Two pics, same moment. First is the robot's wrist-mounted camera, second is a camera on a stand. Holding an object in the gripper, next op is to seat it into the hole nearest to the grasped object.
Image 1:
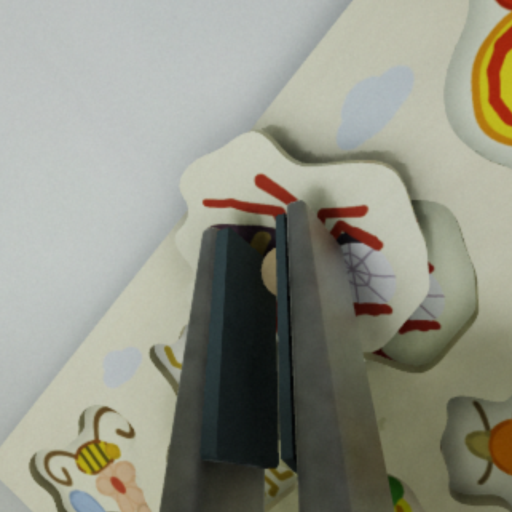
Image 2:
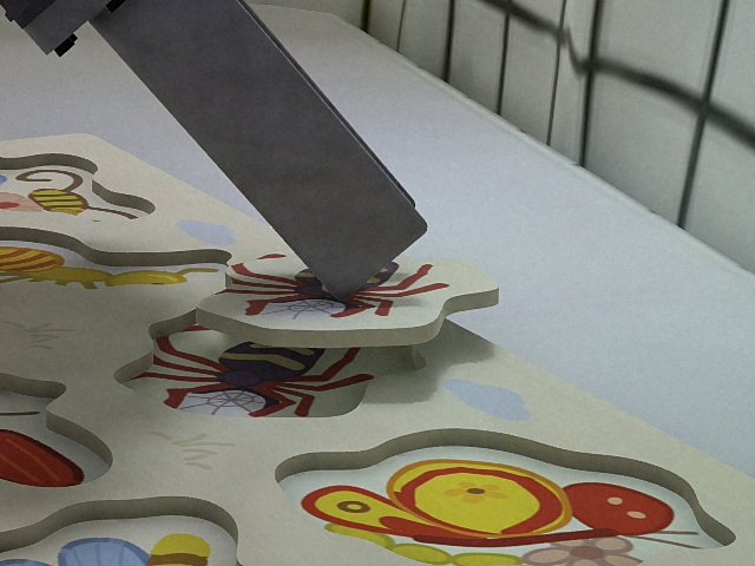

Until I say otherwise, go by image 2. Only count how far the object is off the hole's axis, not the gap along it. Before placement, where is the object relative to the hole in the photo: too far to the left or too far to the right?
It's too far to the right.
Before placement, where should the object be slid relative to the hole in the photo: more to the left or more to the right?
It should be slid more to the left.
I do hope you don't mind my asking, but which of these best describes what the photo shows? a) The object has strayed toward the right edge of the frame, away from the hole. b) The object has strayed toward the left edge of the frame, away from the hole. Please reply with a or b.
a
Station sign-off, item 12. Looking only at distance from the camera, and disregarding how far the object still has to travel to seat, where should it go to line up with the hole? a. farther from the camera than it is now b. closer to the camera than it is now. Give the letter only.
b
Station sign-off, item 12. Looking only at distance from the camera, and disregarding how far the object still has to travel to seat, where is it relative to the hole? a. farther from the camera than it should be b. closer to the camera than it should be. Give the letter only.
a
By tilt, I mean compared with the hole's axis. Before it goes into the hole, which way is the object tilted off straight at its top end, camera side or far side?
Far side
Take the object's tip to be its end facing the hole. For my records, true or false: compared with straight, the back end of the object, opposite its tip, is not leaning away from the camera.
False
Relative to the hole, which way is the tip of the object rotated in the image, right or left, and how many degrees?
Right, 3 degrees
